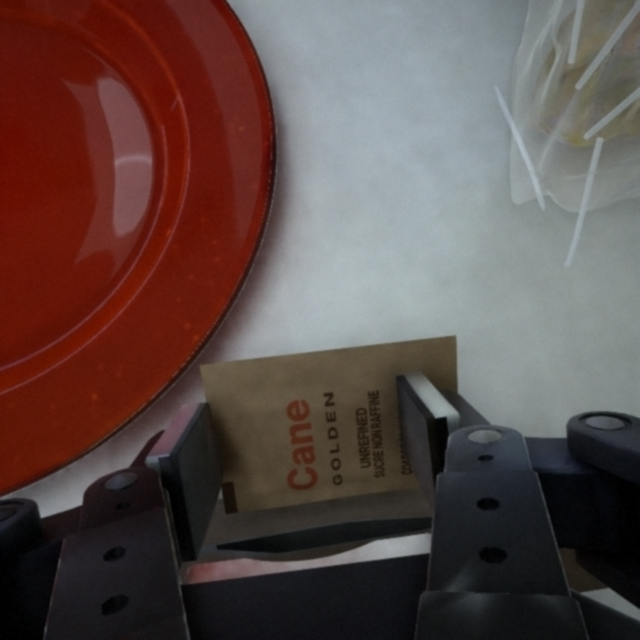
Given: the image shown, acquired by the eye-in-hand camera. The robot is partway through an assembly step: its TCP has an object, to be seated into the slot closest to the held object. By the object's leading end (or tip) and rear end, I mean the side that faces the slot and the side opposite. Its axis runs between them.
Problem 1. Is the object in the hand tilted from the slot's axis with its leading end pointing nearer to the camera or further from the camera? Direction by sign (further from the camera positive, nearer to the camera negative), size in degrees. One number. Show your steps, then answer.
If it were straight, the object would be seen about 55° from end-on
It's seen about 55° from end-on
Its rear end leans 55 - 55 = 0°
Answer: 0
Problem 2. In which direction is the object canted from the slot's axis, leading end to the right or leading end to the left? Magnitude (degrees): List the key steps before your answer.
Leading end at (344, 497)
30 mm back along its center line: (333, 395)
If it were straight, that would be at (332, 396)
The difference has a component of 0.9 px to the right
At about 3.93 px/mm, that's 0.9 / 3.93 = 0.2 mm
Its rear end leans asin(0.2 / 30) = 0° that way
Answer: 0°
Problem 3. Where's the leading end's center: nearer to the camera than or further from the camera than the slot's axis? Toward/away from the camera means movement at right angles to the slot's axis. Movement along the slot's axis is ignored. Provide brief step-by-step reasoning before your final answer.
Leading end at (344, 497), slot at (348, 531)
Gap along the axis ≈ 5.6 mm
Pushed straight in, it lands at (346, 515)
Its miss has a component of 16.7 px further from the camera
Scale that way ≈ 2.48 px/mm
Offset = 16.7 / 2.48 = 6.7 mm
Answer: Further
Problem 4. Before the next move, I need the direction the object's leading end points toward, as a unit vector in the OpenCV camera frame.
[0.10, 0.96, 0.27]
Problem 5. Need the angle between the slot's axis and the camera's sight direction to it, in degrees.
51°
